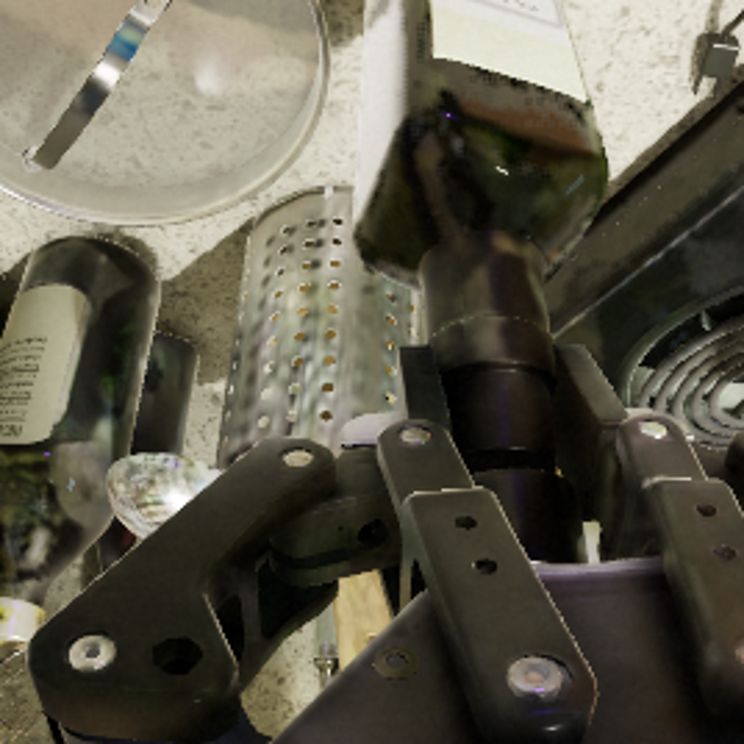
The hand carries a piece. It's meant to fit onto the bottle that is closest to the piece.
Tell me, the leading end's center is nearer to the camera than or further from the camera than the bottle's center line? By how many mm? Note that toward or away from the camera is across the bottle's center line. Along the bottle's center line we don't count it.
0 mm
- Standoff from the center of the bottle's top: 6 mm
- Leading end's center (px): (502, 501)
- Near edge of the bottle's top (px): (495, 448)
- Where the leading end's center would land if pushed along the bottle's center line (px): (500, 476)
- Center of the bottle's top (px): (497, 476)
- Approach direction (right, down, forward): [0.02, -0.82, 0.57]

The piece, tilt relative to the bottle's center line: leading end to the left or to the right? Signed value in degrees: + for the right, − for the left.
-2.6

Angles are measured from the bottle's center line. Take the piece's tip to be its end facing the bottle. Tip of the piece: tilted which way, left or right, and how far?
2.6° to the left

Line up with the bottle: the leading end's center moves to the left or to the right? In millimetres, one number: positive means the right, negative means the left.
-1
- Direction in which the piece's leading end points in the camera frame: [-0.02, -0.80, 0.60]
